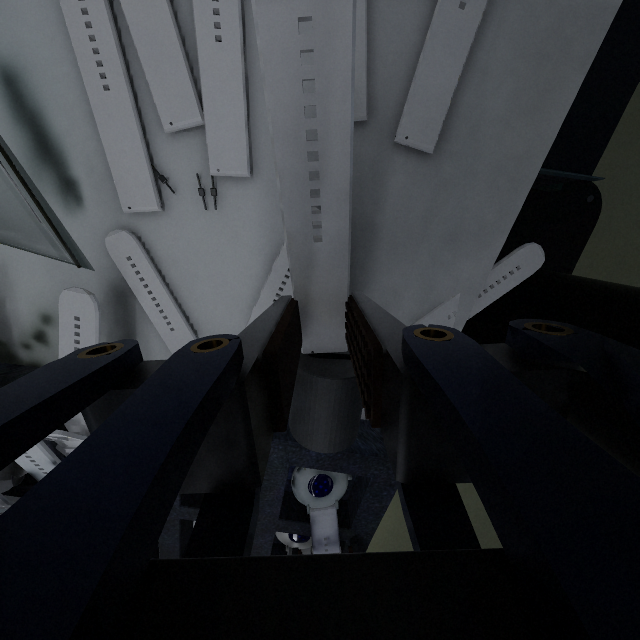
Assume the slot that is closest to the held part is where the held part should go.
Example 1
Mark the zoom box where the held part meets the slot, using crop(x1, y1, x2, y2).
crop(180, 170, 420, 410)
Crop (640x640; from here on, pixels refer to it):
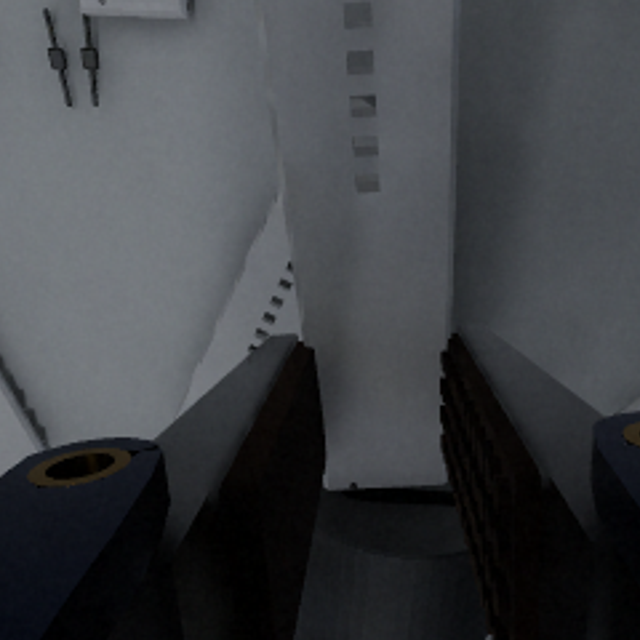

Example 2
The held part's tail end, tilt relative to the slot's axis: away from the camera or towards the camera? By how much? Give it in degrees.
20° towards

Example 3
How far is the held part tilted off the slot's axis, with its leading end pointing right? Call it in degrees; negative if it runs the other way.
6

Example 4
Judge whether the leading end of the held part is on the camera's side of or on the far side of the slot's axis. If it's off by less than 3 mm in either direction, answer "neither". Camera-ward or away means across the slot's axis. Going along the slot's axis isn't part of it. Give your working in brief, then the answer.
Leading end at (385, 483), slot at (404, 496)
Gap along the axis ≈ 2.8 mm
Pushed straight in, it lands at (384, 497)
Its miss has a component of 3.2 px towards the camera
Scale that way ≈ 2.72 px/mm
Offset = 3.2 / 2.72 = 1.2 mm
Final answer: neither

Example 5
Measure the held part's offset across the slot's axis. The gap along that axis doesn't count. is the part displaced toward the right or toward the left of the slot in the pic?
toward the left

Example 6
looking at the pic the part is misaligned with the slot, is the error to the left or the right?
to the left
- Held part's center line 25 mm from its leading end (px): (379, 372)
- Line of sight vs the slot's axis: 61°
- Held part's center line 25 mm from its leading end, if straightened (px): (399, 348)
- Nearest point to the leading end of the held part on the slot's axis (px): (405, 482)
